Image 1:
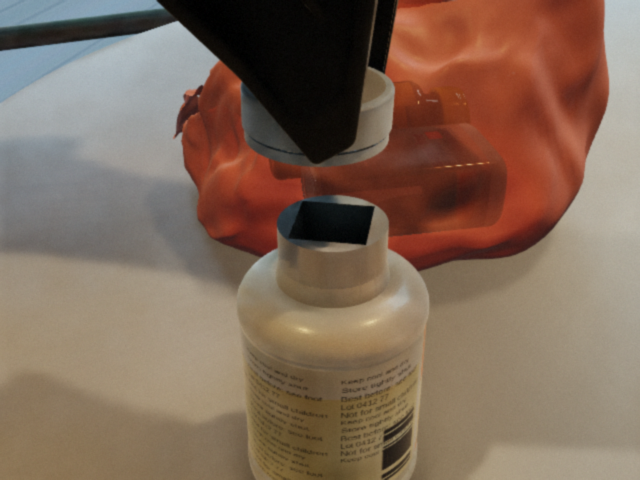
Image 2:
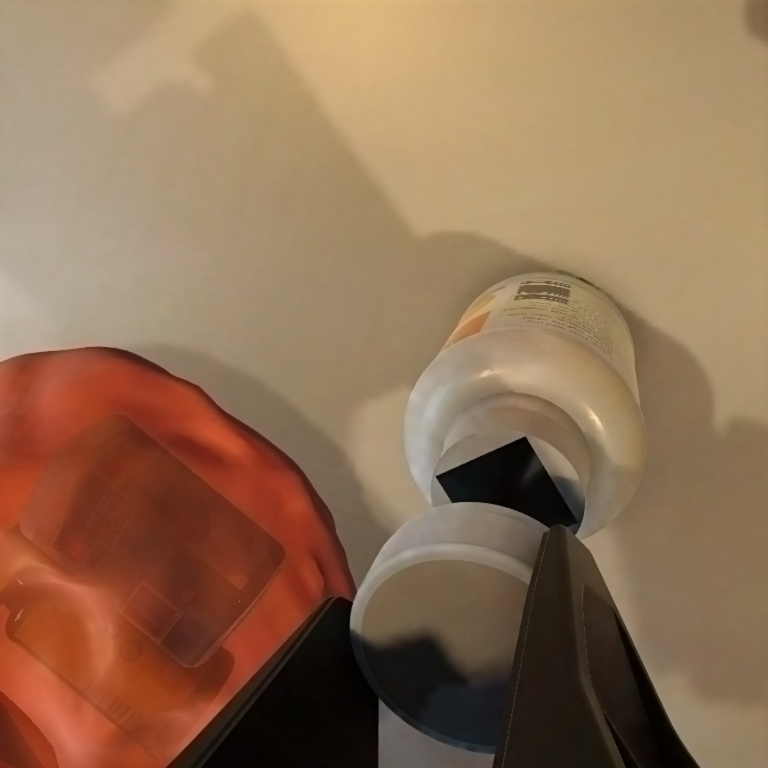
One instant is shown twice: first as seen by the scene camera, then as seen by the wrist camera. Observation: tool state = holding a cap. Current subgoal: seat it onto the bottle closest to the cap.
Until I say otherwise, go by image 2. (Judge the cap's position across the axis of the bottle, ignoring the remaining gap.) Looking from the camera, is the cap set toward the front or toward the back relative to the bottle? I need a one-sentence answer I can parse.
It is set toward the back.

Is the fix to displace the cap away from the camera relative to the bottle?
No

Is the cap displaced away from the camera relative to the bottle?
Yes
